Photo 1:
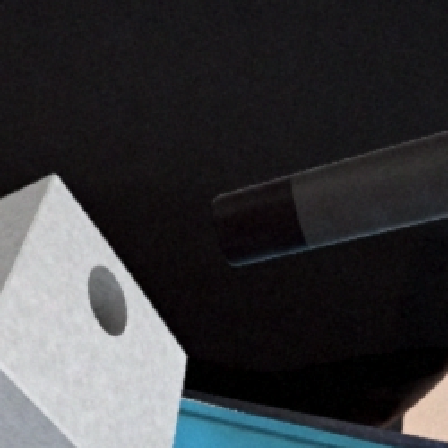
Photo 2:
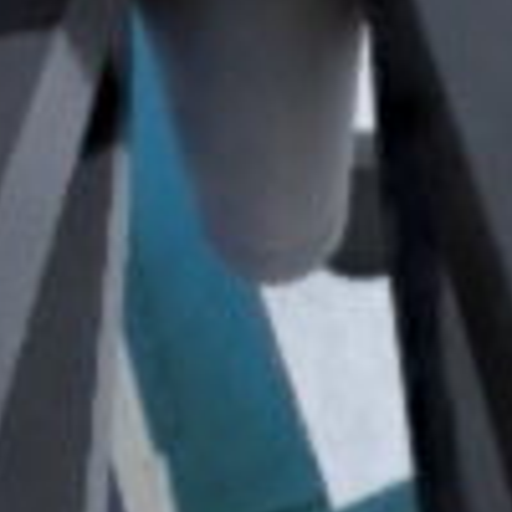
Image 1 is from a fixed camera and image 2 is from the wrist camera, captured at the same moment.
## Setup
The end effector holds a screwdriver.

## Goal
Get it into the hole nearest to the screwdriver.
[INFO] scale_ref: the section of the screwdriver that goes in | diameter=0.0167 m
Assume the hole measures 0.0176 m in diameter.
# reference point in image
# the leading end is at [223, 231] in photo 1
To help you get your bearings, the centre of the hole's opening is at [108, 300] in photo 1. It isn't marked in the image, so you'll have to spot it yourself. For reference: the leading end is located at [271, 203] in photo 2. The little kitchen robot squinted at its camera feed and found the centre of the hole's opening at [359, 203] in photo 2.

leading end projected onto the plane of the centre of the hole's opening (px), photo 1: [116, 269]

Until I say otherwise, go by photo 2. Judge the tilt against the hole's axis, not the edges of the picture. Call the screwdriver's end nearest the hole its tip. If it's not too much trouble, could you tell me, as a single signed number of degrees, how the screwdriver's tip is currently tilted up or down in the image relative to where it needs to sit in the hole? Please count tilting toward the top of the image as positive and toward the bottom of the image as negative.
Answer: -4°

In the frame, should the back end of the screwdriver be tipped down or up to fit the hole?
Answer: down
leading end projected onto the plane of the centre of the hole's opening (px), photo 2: [276, 238]

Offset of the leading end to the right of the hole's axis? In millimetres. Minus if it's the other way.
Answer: -10.6

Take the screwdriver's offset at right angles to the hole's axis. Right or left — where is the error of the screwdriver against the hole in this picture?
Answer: Left
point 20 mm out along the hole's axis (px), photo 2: [363, 178]
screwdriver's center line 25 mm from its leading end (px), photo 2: [266, 144]
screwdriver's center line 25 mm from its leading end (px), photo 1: [326, 205]

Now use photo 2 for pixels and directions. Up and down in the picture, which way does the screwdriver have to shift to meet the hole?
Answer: Up

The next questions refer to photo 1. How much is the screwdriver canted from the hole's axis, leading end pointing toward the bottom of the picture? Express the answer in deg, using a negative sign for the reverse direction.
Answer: -4

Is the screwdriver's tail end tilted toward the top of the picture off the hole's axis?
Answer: no
